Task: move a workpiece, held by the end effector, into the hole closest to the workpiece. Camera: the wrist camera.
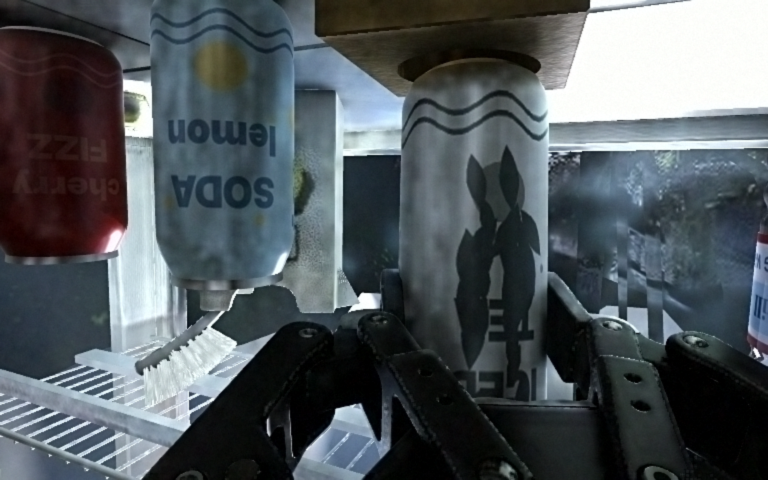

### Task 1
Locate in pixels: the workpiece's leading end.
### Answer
[473, 80]
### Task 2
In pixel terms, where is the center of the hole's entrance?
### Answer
[466, 71]
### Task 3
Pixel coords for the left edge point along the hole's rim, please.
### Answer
[396, 73]
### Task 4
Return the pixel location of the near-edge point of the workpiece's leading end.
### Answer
[474, 55]
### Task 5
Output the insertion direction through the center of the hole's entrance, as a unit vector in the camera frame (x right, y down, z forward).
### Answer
[0.02, -0.99, -0.10]
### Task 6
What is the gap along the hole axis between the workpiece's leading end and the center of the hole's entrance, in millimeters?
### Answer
4.3 mm
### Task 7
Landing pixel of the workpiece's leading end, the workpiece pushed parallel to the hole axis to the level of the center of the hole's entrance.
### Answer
[474, 68]
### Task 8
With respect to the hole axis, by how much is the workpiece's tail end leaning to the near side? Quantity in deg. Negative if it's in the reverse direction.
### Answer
8.2
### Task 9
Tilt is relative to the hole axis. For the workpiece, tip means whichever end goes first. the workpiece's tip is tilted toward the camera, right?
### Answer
no
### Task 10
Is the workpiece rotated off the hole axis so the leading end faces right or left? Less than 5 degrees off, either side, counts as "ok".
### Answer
ok
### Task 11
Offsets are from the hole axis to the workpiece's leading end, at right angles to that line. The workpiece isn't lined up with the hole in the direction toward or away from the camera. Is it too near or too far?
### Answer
Too near
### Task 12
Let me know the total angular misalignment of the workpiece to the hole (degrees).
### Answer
8.3 degrees
